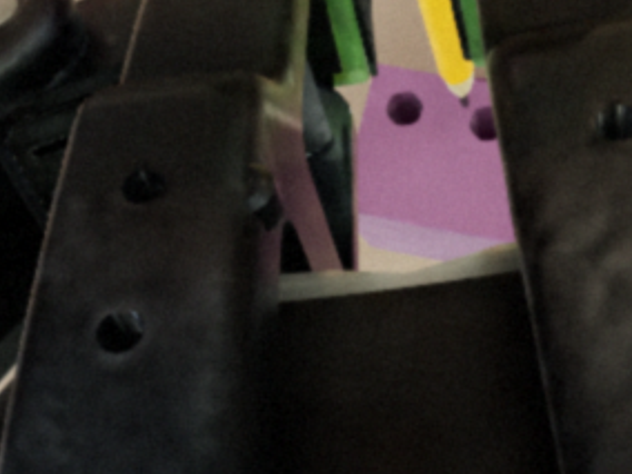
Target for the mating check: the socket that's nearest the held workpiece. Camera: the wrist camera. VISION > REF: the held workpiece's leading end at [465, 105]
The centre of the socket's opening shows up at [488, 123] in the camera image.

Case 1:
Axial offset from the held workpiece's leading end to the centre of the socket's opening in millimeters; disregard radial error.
8.1 mm

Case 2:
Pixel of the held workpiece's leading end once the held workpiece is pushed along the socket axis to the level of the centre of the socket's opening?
[468, 116]

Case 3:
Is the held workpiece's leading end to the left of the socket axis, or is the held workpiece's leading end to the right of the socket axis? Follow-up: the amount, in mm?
4.4 mm left

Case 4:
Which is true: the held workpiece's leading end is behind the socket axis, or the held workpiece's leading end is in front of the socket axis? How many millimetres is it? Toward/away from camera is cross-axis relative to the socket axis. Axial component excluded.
2.7 mm behind

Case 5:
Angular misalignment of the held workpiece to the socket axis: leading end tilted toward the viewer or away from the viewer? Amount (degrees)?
1° away

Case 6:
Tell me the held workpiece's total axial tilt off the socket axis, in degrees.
1
